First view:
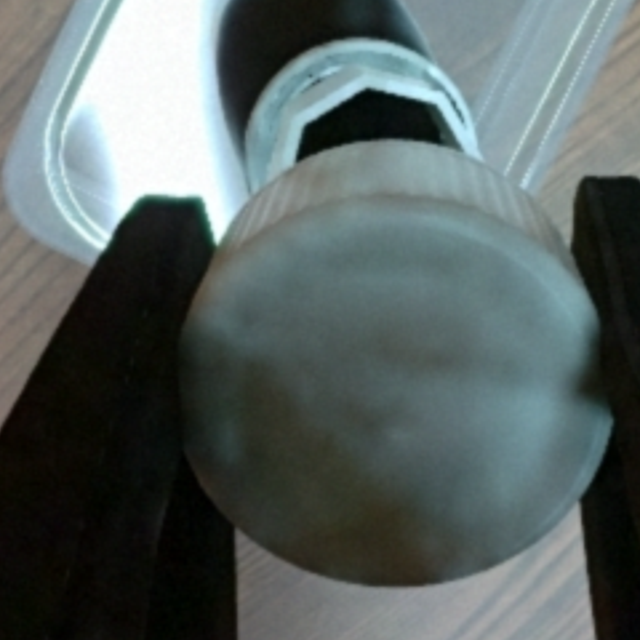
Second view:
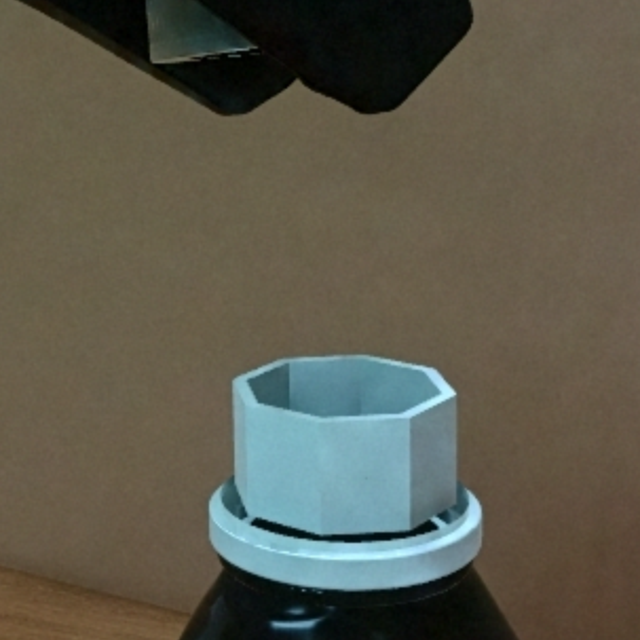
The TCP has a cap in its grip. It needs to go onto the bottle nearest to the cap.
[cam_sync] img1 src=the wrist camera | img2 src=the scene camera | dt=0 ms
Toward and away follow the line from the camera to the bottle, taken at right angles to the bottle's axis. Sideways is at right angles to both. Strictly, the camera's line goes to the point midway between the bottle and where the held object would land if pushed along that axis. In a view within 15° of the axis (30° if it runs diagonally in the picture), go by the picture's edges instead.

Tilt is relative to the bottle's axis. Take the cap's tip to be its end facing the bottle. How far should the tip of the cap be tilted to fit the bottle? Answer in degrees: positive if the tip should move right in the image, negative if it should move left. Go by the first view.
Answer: -9°
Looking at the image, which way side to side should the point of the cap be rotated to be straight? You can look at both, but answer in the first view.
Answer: Left
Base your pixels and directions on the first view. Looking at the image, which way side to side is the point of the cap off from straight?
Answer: Right
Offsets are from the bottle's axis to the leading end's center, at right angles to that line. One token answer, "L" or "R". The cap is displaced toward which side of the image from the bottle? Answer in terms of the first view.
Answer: L
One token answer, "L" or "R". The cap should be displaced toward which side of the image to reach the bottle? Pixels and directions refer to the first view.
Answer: R
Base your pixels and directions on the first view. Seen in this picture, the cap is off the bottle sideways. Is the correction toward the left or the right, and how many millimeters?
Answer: Toward the right, 6.1 mm
